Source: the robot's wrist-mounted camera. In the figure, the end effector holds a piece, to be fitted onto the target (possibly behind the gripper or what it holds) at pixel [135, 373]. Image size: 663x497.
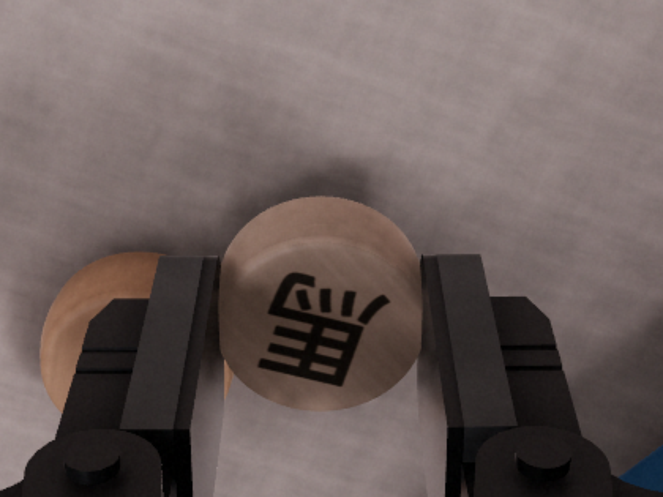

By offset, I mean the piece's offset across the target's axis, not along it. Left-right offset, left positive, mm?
-21.8 mm

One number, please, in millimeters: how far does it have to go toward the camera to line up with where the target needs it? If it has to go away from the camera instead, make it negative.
-18.4 mm

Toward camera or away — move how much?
18.4 mm away from the camera.
